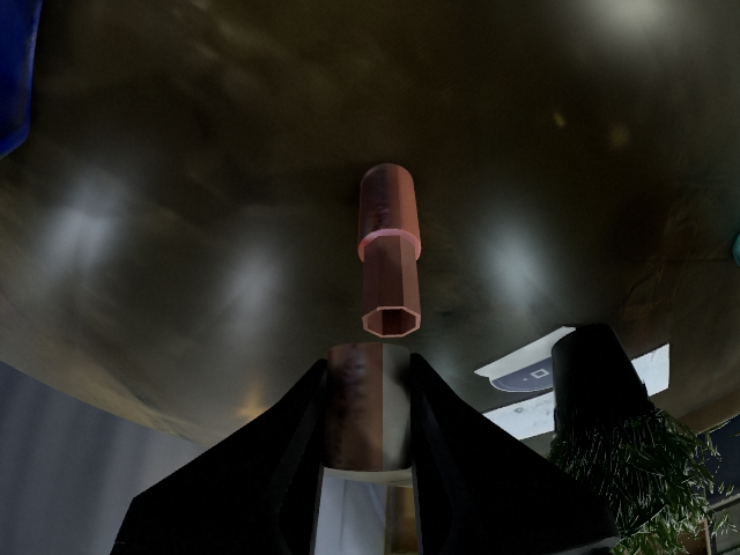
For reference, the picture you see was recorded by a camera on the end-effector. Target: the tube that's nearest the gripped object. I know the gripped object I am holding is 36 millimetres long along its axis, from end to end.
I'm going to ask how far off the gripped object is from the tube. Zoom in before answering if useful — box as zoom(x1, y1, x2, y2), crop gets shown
zoom(240, 265, 530, 555)
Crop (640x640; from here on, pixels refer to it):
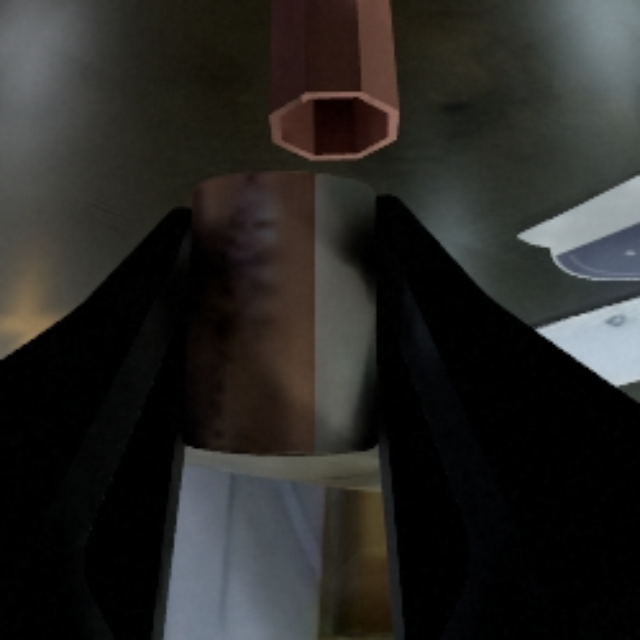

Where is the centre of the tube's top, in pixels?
(334,128)

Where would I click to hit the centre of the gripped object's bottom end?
(284,192)

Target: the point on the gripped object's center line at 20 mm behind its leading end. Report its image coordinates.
(281,334)

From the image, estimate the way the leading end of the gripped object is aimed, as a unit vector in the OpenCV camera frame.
[0.01, -0.91, 0.41]

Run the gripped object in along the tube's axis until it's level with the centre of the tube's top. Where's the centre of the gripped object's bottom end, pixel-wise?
(285,116)

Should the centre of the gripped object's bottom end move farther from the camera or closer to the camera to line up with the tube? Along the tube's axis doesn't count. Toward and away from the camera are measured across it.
Farther

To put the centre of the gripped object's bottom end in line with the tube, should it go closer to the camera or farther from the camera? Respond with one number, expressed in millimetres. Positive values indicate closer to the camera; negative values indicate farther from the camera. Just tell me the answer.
-3

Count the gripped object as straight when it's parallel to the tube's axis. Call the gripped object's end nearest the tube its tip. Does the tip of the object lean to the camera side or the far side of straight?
It leans to the camera side, by 14°.

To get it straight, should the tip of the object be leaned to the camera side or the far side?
Lean it 14° to the far side.
